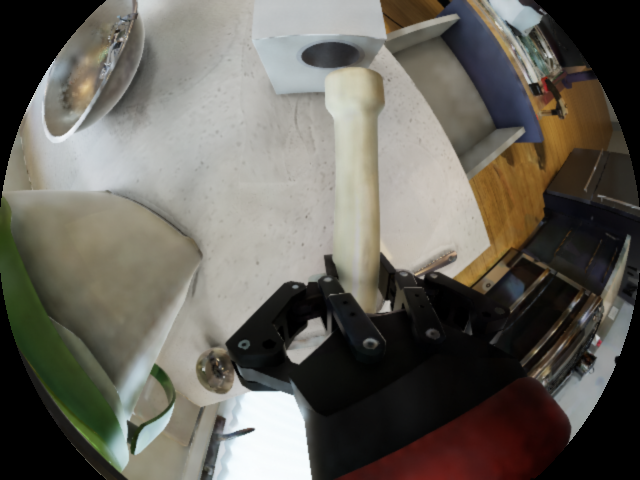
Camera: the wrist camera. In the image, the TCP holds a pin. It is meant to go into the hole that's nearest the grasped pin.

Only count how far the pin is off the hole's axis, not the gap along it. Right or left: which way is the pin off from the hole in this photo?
It's off to the right.
